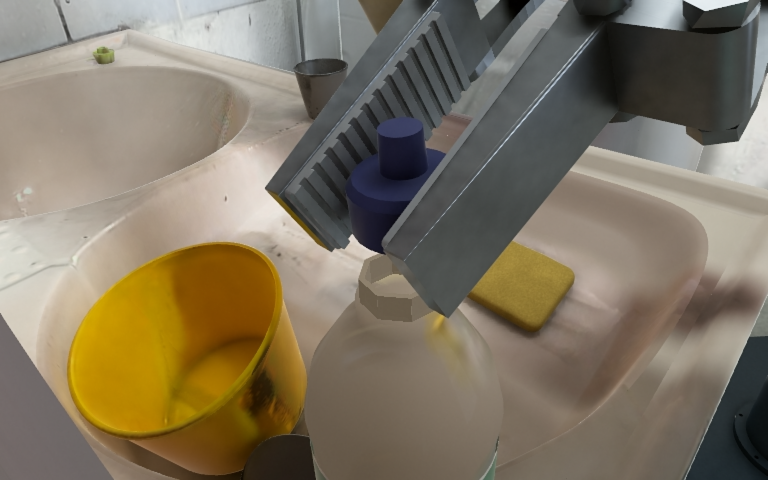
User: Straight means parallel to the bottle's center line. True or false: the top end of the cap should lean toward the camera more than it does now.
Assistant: False
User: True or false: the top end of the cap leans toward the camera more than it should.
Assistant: True
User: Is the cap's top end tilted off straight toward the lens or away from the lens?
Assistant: Toward the lens, 1.9 degrees.
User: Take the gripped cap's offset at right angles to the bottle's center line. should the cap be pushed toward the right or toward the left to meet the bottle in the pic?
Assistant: toward the left
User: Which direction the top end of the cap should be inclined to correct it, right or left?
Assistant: It should be inclined to the right.
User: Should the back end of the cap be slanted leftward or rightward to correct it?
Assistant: It should be slanted rightward.
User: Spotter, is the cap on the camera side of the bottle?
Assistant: Yes
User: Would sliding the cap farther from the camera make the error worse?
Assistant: No
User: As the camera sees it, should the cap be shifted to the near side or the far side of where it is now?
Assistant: the far side
